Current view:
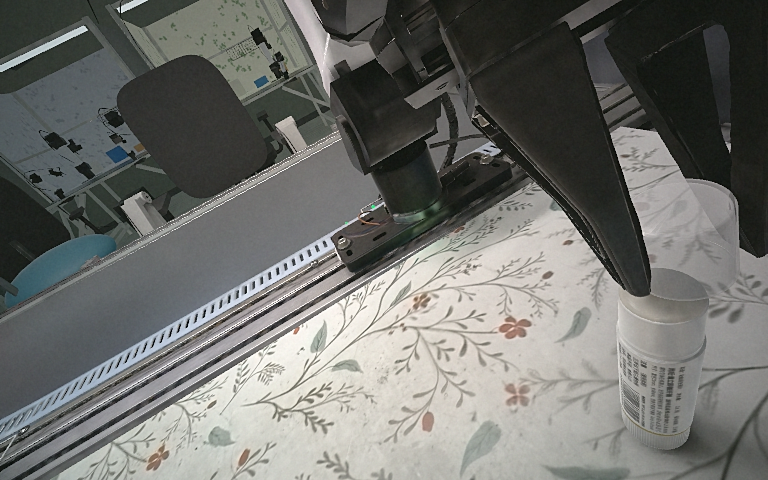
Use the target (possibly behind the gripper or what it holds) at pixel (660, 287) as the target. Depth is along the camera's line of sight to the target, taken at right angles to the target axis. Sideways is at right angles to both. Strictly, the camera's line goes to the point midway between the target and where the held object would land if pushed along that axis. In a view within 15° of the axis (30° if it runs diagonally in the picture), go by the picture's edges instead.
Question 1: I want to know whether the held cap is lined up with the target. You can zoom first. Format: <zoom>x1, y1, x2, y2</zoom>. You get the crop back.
<zoom>568, 140, 768, 340</zoom>
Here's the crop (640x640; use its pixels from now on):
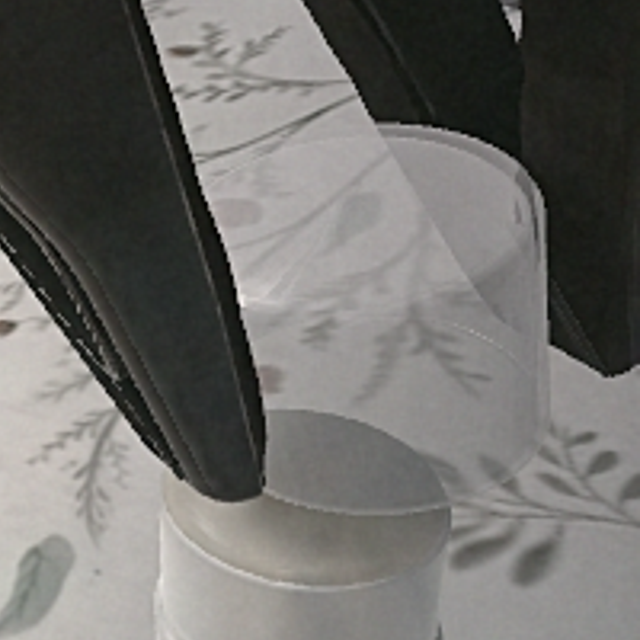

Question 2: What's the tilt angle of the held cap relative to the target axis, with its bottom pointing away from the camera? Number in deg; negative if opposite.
5

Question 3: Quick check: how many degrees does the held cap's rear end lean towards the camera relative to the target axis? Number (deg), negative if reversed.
5

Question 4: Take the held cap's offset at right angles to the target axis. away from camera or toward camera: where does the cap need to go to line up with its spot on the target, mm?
toward camera, 3 mm

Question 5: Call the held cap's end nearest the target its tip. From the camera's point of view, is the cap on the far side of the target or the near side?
The far side

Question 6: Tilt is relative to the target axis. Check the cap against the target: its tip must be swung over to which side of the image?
Left
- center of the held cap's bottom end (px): (357, 406)
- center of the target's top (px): (297, 472)
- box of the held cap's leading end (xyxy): [194, 311, 549, 515]
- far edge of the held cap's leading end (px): (361, 311)
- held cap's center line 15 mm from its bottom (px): (343, 297)
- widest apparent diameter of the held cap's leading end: 355 px
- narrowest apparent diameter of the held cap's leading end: 204 px
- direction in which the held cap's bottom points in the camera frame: [0.52, 0.69, 0.50]
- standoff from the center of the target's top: 7 mm
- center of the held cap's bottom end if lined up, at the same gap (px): (299, 425)
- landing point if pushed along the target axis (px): (353, 453)
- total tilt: 8 degrees
